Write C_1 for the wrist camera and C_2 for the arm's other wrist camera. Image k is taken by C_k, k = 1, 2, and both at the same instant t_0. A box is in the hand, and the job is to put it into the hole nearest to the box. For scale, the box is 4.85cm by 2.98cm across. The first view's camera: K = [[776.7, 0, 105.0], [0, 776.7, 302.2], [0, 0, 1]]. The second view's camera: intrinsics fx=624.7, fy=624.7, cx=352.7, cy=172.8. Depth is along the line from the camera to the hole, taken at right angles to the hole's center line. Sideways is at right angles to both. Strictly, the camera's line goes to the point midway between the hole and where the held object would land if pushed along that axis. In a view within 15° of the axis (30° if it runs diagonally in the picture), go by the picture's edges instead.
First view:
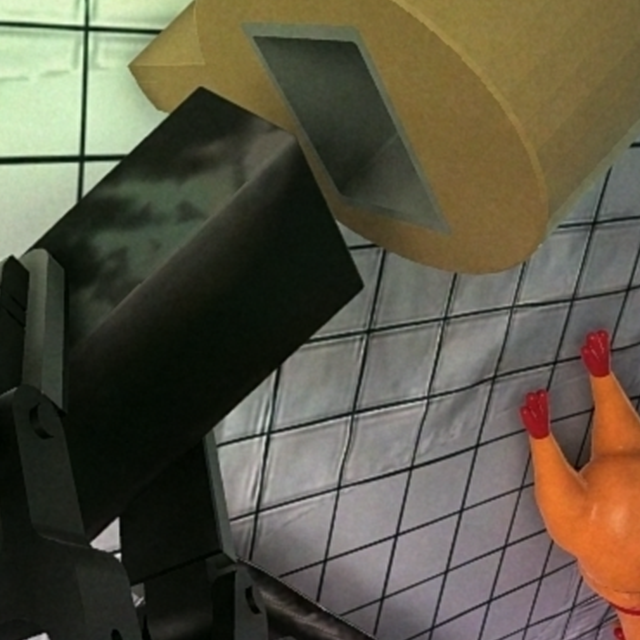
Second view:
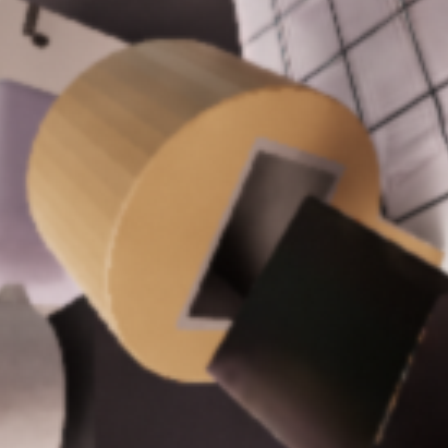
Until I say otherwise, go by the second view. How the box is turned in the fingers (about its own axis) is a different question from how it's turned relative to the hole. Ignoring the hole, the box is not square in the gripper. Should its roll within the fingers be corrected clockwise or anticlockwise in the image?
Anticlockwise
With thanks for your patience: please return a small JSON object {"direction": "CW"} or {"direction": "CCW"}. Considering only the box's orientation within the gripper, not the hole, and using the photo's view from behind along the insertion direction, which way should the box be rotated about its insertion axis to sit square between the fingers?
{"direction": "CCW"}
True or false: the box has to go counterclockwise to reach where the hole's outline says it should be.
True.
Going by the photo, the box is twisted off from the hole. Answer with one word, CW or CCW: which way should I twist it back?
CCW
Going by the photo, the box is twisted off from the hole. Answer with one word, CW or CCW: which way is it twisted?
CW
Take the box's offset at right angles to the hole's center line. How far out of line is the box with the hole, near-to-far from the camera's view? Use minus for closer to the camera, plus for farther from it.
-3.1 mm
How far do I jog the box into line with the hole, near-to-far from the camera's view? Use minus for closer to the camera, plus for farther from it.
+3.1 mm
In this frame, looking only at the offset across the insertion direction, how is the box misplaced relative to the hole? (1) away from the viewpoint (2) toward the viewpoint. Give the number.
2
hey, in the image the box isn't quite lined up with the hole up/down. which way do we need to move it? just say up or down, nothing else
up
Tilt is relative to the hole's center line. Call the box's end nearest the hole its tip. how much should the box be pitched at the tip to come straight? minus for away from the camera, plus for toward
-5°
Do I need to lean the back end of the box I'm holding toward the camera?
Yes.
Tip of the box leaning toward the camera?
Yes
